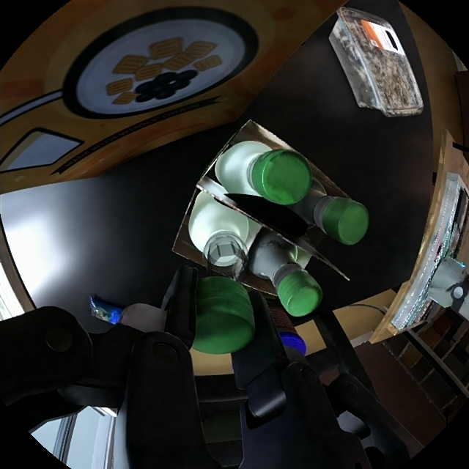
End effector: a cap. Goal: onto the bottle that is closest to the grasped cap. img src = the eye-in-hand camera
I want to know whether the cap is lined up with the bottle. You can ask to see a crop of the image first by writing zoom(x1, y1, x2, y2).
zoom(150, 250, 270, 370)
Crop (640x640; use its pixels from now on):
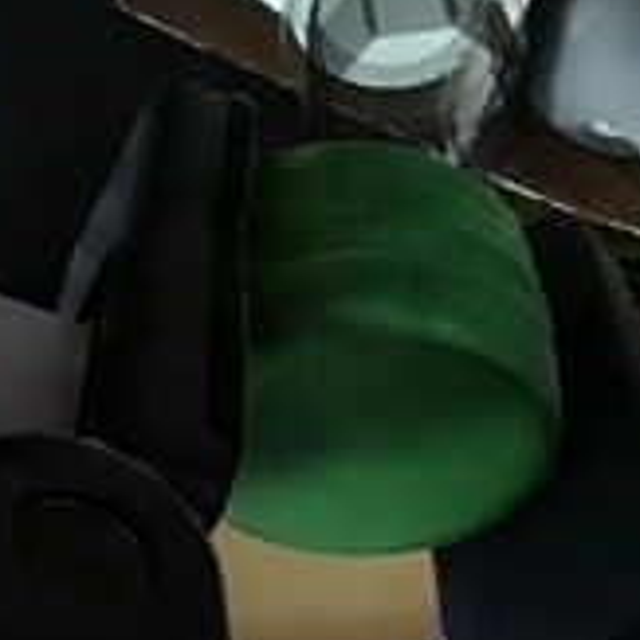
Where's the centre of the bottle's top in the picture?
(423, 115)
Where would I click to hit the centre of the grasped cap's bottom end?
(353, 270)
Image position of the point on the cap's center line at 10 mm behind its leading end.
(359, 372)
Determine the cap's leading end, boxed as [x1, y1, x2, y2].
[178, 131, 526, 382]
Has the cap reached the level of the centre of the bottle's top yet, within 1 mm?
No
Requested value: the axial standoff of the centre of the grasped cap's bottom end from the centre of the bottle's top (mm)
21.1
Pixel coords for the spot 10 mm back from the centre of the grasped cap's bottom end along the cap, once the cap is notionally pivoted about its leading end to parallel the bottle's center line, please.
(364, 365)
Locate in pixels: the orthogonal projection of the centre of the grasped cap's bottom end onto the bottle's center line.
(459, 259)
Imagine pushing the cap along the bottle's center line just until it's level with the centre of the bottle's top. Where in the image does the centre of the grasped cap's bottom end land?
(337, 123)
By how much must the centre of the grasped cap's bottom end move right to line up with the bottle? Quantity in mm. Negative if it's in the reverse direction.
7.8
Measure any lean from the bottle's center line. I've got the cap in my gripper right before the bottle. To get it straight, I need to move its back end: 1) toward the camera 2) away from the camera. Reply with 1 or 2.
1
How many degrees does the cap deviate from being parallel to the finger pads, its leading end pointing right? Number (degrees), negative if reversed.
-1
